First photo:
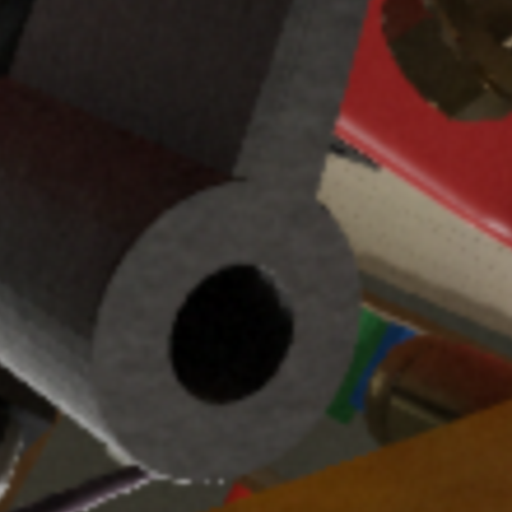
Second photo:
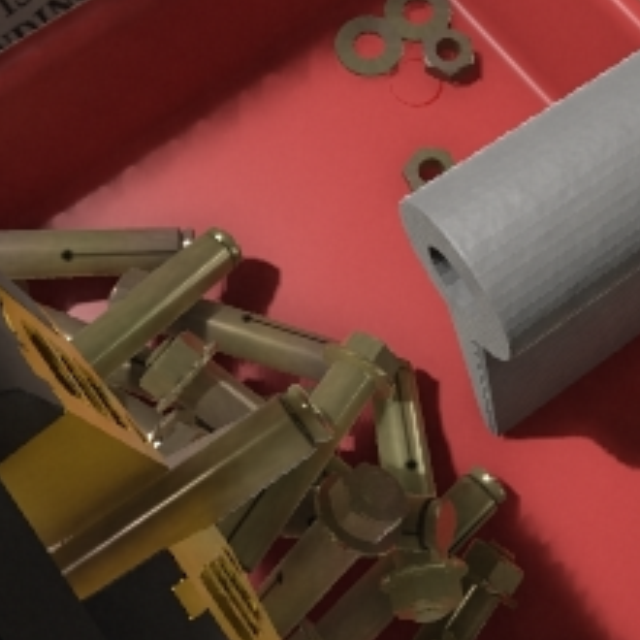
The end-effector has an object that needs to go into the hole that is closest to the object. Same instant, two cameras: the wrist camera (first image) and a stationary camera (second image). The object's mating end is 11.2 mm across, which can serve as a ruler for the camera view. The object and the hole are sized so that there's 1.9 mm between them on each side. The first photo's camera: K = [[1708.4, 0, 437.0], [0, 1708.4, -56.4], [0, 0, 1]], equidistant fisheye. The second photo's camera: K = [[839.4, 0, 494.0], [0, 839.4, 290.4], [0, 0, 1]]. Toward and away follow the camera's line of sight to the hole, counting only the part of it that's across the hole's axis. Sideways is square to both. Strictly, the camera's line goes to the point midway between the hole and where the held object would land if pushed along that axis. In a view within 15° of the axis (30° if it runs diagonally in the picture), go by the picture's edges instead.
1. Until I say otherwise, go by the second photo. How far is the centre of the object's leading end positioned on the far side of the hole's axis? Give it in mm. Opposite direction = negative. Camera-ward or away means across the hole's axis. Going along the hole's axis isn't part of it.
2
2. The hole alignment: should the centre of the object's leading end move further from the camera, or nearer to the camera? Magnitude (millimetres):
nearer, 2 mm
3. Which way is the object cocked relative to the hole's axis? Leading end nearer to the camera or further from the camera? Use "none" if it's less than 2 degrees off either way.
none
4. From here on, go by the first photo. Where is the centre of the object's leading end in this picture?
(409, 392)
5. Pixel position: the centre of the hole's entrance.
(233, 335)
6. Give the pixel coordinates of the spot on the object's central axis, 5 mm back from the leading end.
(446, 409)
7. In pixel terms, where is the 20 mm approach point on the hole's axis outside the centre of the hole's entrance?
(349, 400)
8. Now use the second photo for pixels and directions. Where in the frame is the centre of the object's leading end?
(316, 408)
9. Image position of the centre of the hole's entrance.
(453, 282)
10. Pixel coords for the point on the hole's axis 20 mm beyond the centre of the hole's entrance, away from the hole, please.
(355, 347)
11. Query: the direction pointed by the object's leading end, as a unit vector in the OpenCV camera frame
[0.80, -0.57, 0.21]
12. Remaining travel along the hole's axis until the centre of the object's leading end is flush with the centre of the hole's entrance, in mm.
31 mm
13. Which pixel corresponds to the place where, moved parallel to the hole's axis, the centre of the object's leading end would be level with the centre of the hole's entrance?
(466, 306)
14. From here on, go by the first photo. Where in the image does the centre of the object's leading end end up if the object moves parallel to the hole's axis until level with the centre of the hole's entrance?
(219, 291)
